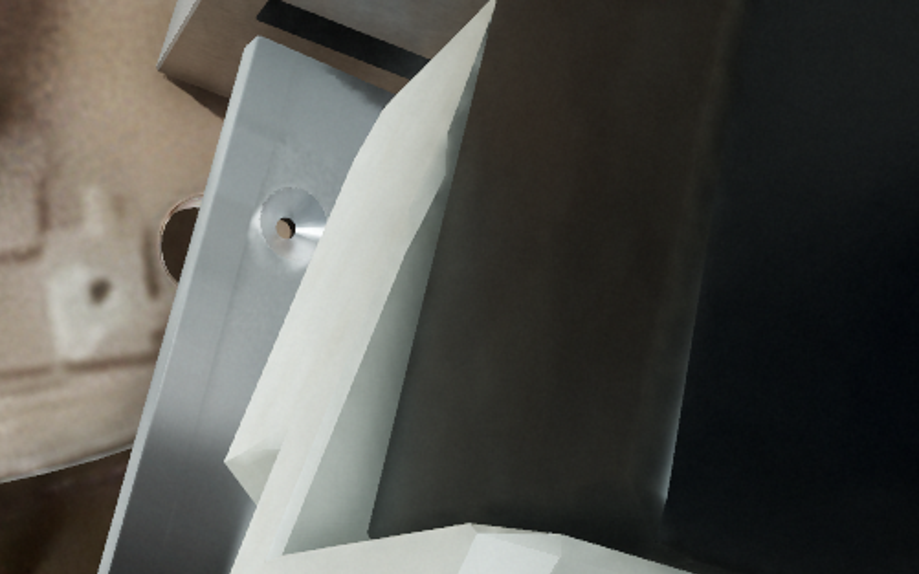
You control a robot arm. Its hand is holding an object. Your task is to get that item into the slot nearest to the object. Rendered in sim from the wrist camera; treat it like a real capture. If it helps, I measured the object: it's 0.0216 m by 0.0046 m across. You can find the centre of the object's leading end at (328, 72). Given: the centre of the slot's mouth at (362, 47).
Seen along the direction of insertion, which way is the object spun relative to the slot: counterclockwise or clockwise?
It's spun clockwise.

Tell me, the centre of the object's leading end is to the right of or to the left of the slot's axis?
Left

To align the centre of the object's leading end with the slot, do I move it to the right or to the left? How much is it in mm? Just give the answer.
Right, 3.1 mm

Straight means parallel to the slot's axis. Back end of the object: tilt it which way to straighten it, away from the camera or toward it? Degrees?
Away from the camera, 7°

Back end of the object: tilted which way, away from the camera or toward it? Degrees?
Toward the camera, 7°

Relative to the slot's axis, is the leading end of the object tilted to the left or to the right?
Left

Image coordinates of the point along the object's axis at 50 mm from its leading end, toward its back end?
(226, 452)

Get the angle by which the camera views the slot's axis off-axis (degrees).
71 deg

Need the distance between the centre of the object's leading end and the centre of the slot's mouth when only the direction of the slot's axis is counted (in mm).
4.5 mm

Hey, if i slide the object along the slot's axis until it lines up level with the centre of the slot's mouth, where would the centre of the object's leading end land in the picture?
(338, 39)

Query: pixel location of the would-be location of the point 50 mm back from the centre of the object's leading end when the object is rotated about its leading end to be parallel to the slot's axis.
(210, 452)
